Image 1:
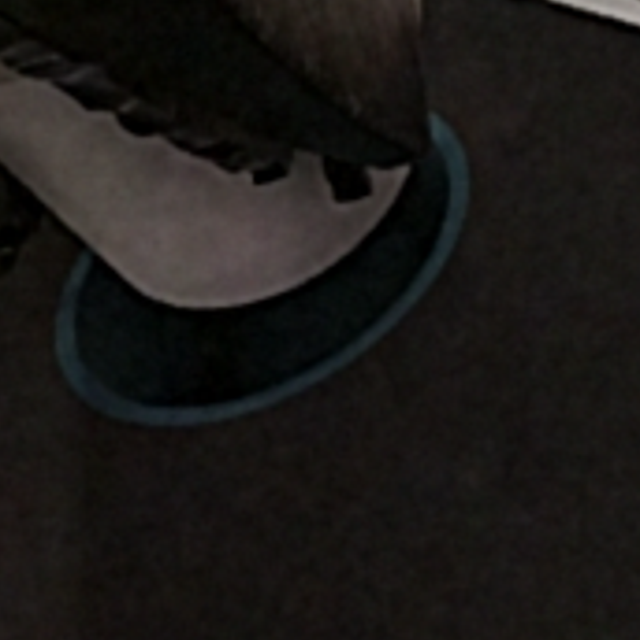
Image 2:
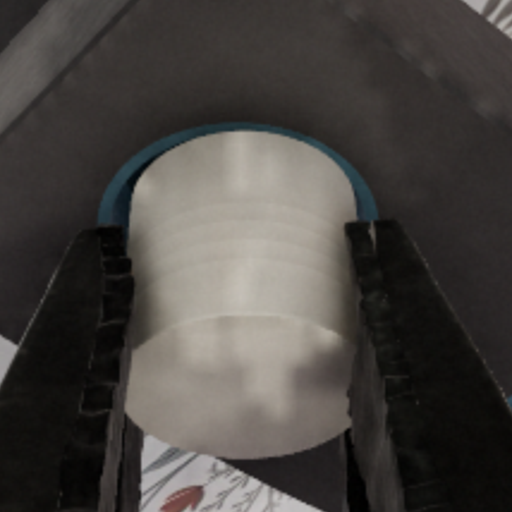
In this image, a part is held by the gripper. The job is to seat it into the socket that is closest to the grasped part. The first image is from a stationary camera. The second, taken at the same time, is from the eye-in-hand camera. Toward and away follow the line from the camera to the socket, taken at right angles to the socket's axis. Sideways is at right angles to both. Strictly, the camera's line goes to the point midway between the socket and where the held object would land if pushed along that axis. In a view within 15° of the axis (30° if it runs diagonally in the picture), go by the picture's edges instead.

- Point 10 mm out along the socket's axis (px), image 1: (169, 129)
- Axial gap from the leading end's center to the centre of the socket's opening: 1.9 mm
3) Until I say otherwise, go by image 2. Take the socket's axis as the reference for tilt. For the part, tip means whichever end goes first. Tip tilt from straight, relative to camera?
7.3° toward the camera.
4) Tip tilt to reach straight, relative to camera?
7.3° away from the camera.
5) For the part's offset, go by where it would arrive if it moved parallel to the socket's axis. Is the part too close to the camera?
Yes.
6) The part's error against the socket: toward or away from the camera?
Toward
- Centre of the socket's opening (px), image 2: (237, 236)
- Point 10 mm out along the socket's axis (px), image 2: (237, 308)
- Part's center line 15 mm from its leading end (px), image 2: (245, 340)
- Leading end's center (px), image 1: (263, 170)
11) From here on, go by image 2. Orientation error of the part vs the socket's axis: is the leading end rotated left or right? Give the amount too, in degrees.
0.9° left
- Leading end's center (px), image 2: (243, 211)
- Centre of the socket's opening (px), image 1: (262, 246)
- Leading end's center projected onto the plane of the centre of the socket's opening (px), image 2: (243, 198)
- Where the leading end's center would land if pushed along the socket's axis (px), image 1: (279, 191)
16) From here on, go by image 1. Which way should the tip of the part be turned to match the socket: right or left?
Left
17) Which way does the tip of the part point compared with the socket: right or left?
Right
